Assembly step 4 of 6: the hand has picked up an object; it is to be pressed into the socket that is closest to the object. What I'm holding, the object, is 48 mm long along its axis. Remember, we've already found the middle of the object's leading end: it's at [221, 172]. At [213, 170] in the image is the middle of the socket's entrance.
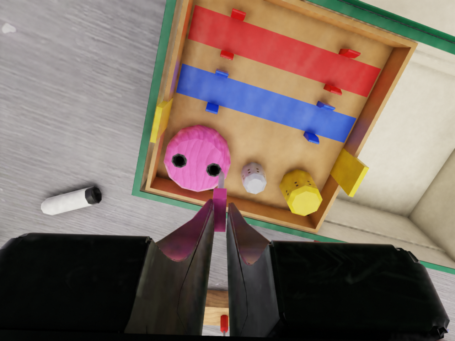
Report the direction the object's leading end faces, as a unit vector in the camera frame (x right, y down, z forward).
[0.01, -0.47, 0.88]

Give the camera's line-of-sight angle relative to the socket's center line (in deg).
25 degrees

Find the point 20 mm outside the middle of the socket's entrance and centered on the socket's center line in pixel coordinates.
[212, 183]

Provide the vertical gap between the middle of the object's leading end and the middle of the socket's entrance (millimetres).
2 mm

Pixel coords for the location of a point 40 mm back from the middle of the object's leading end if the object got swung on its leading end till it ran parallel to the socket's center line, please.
[221, 202]

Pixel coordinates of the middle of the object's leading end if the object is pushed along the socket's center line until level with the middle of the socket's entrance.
[221, 170]

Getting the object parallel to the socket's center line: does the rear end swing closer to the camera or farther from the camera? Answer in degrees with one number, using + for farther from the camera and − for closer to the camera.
-4
